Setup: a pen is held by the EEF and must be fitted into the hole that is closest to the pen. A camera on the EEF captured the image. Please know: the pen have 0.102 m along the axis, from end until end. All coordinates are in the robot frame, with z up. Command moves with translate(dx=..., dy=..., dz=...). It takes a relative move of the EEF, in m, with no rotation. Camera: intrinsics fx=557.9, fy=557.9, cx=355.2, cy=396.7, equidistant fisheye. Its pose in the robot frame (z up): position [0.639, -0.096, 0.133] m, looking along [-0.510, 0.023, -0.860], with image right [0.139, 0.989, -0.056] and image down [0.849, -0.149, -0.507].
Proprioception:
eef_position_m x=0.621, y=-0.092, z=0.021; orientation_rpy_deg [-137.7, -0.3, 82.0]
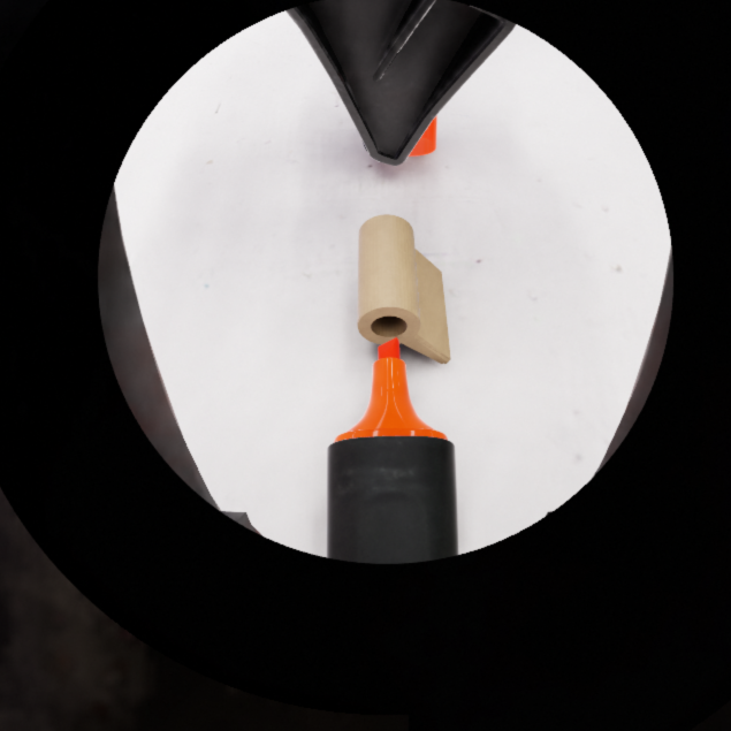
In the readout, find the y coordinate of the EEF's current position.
-0.092 m

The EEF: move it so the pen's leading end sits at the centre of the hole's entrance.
translate(dx=-0.009, dy=0.001, dz=-0.006)

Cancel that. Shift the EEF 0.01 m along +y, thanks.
translate(dx=0.000, dy=0.010, dz=0.000)
